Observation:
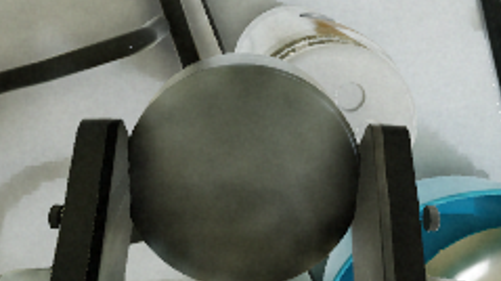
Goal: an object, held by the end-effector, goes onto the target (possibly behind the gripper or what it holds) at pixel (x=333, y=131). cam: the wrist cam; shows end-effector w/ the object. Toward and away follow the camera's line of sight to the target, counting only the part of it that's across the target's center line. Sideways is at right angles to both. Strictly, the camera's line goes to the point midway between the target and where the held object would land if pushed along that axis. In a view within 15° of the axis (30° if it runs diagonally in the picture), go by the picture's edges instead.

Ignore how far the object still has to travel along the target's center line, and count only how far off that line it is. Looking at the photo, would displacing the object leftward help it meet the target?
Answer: No
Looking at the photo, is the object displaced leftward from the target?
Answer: Yes
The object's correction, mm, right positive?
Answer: 21 mm
